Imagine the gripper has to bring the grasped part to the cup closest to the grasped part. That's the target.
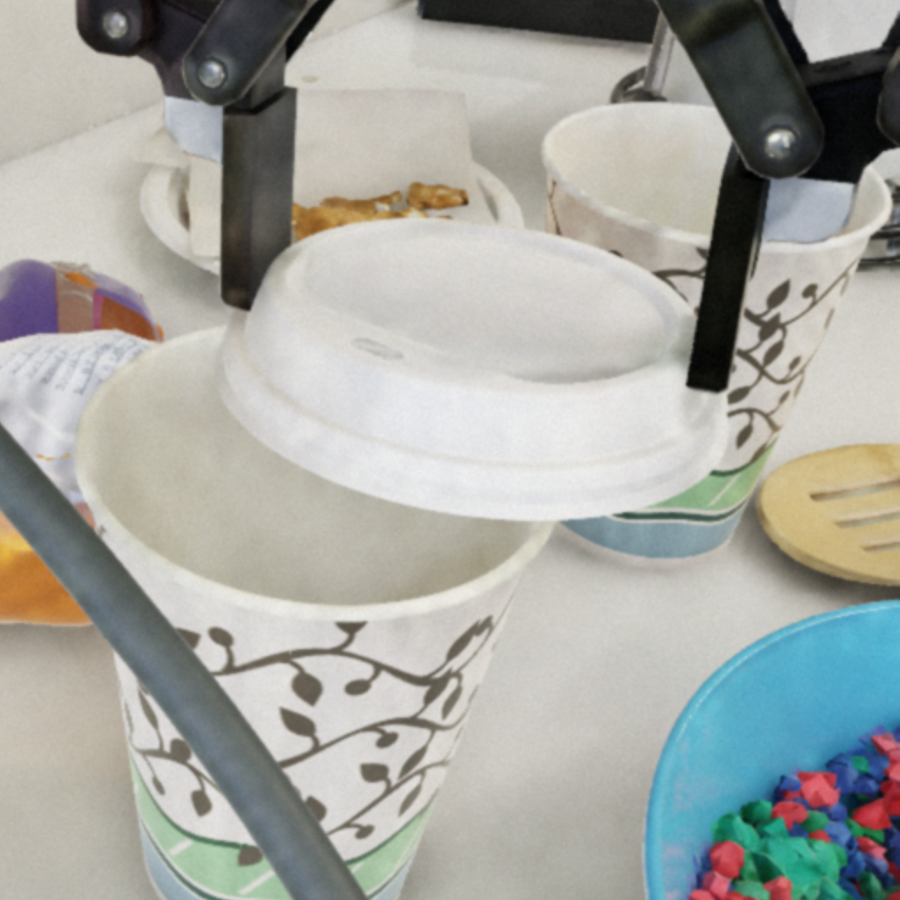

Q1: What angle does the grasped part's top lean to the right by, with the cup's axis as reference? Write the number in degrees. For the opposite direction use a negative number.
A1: -1
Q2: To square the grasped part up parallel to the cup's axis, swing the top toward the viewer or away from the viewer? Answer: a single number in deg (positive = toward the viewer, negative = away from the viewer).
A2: +6
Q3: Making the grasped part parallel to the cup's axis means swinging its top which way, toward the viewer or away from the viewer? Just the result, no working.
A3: Toward
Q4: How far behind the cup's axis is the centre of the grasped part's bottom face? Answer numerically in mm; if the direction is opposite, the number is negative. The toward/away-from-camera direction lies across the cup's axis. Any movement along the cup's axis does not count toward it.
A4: +9.5
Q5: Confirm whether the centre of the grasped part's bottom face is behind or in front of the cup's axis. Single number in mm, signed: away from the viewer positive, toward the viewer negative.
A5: +9.5
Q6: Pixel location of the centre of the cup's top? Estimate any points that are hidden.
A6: (317, 444)
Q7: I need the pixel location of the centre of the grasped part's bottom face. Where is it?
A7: (466, 380)
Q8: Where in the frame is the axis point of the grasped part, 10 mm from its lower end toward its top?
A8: (473, 331)
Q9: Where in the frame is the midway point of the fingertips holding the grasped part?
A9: (464, 378)
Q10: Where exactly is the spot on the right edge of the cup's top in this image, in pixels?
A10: (564, 480)
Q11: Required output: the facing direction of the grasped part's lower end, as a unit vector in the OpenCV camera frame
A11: [-0.06, 0.90, 0.44]
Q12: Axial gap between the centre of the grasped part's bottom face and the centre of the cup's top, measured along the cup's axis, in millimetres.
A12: 12.0 mm
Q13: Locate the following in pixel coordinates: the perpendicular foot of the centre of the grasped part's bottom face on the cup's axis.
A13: (323, 389)
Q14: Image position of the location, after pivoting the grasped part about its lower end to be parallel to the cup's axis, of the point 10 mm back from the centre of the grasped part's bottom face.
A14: (474, 334)
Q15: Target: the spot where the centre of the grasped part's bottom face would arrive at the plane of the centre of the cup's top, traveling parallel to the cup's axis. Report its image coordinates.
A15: (457, 434)
